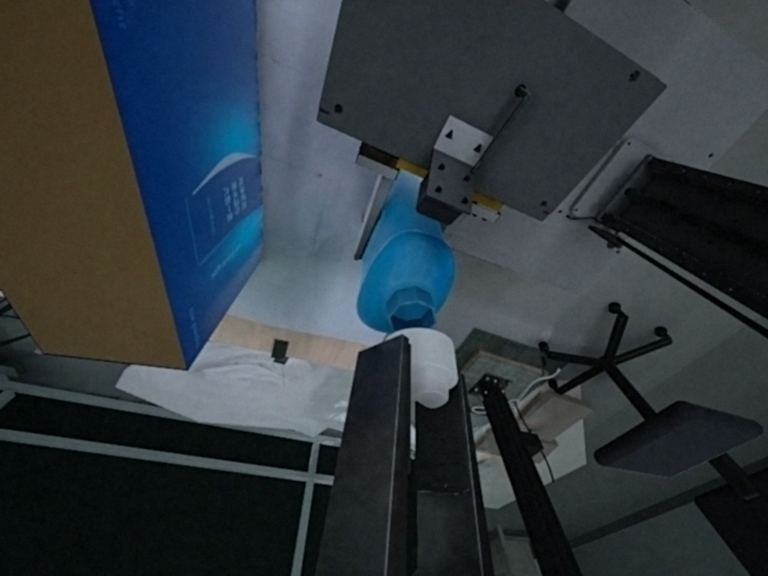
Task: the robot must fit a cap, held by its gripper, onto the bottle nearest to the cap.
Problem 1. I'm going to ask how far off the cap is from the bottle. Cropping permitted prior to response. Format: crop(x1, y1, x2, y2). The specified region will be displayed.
crop(340, 250, 510, 420)
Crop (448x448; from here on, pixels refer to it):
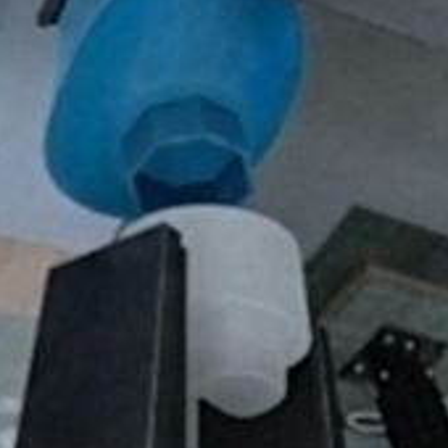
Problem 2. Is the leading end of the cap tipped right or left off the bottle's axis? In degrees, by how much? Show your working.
Leading end at (206, 255)
20 mm back along its center line: (207, 369)
If it were straight, that would be at (223, 353)
The difference has a component of 18.5 px left
At about 6.49 px/mm, that's 18.5 / 6.49 = 2.9 mm
Its rear end leans asin(2.9 / 20) = 8° that way, so its leading end points right
=> Right, 8°
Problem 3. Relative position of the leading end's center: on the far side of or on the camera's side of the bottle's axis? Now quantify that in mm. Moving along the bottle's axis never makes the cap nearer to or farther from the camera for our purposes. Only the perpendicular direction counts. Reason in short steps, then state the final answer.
Leading end at (206, 255), bottle at (191, 184)
Gap along the axis ≈ 20.9 mm
Pushed straight on, it lands at (192, 176)
Its miss has a component of 8.1 px towards the camera
Scale that way ≈ 3.79 px/mm
Offset = 8.1 / 3.79 = 2.1 mm
=> Camera's side, 2.1 mm
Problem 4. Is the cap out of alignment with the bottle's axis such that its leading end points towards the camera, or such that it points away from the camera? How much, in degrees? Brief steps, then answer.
If it were straight, the cap would be seen about 48° from end-on
It's seen about 61° from end-on
Its rear end leans 61 - 48 = 13° away from the camera, so its leading end points towards the camera
=> Towards, 13°
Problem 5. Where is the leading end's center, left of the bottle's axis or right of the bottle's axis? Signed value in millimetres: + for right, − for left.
0.5
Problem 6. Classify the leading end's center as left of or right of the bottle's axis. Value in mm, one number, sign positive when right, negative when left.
0.5
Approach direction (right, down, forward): [-0.03, -0.58, 0.81]
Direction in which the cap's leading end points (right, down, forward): [0.07, -0.76, 0.65]
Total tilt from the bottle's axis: 15°
